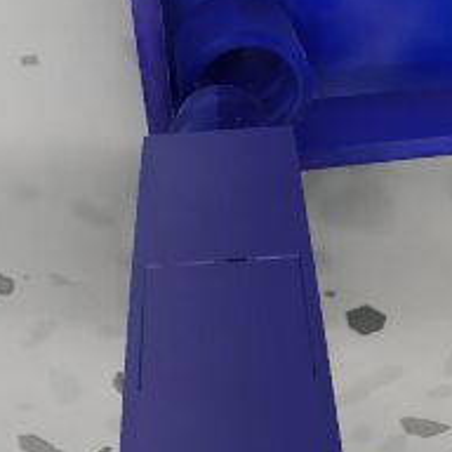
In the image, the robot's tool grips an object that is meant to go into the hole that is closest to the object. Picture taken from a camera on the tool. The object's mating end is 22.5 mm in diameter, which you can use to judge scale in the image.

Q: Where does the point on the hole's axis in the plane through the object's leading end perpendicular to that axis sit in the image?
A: [251, 108]
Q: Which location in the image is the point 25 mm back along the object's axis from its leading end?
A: [223, 187]
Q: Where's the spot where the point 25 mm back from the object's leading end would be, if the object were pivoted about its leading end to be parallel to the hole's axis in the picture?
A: [233, 182]
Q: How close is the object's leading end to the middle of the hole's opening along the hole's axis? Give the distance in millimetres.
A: 7.6 mm
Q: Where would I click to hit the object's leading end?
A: [221, 120]
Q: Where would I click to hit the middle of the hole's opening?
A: [247, 92]
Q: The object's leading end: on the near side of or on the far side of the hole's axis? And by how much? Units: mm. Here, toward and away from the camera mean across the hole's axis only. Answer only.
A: 1.4 mm to the far side
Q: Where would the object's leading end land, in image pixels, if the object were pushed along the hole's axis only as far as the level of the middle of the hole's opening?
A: [218, 104]
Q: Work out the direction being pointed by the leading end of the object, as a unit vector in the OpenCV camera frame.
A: [-0.07, -0.68, 0.73]
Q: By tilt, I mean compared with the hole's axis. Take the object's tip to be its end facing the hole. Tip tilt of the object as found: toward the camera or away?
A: As found, the tip is tilted 2° toward the camera.
